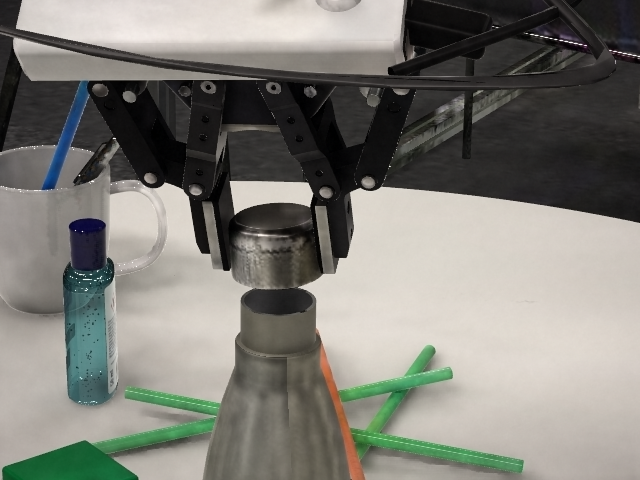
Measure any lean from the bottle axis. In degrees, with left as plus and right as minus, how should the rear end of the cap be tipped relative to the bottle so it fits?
-4°
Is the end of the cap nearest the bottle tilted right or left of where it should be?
right
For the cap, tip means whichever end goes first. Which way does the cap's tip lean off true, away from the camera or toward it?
Toward
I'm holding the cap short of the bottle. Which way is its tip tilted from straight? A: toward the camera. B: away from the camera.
A
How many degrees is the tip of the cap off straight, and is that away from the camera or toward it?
2°, toward the camera
